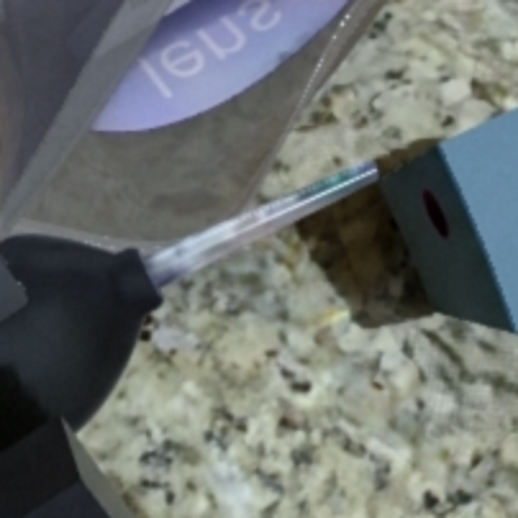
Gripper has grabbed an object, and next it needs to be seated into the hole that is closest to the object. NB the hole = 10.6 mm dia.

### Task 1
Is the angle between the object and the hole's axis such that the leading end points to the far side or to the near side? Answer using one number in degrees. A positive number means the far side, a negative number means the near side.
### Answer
+1

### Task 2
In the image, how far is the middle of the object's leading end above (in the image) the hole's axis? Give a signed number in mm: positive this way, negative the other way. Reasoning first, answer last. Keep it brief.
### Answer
Leading end at (377, 167), hole at (435, 214)
Gap along the axis ≈ 6.3 mm
Pushed straight in, it lands at (402, 156)
Its miss has a component of 66.5 px toward the top of the picture
Scale that way ≈ 4.8 px/mm
Offset = 66.5 / 4.8 = 13.9 mm
=> +13.9

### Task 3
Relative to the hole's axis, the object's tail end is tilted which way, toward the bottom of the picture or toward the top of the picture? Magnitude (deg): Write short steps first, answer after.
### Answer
Leading end at (377, 167)
50 mm back along its center line: (172, 265)
If it were straight, that would be at (171, 264)
The difference has a component of 1.7 px toward the bottom of the picture
At about 4.66 px/mm, that's 1.7 / 4.66 = 0.4 mm
Its tail end leans asin(0.4 / 50) = 0° that way
=> 0 degrees

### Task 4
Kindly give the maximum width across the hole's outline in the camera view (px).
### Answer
52

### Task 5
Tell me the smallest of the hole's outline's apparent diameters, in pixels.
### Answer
14

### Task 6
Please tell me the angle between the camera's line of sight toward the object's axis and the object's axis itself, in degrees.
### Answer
75

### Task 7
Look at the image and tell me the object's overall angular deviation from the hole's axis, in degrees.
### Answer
1
